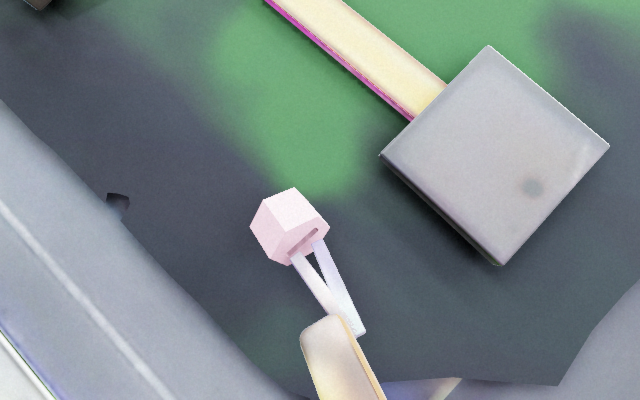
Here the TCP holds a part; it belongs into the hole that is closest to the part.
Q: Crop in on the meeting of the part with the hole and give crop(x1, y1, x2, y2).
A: crop(210, 180, 420, 390)
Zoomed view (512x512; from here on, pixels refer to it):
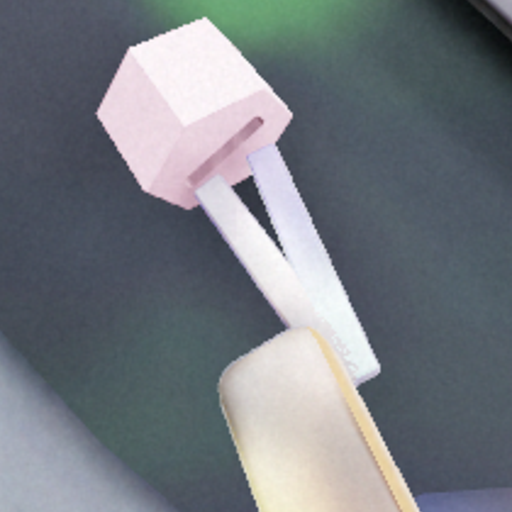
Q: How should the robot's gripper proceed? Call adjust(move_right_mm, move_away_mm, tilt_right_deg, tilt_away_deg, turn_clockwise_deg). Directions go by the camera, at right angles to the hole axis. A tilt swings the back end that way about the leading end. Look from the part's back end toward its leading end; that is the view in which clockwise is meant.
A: adjust(0.1, -0.4, 8, 9, -11)
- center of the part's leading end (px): (233, 165)
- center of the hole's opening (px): (224, 152)
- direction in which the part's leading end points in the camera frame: [-0.40, -0.61, 0.68]
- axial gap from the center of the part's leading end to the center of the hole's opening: 3 mm
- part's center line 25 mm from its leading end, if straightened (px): (317, 277)
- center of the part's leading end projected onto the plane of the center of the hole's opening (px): (224, 153)
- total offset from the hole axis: 0 mm
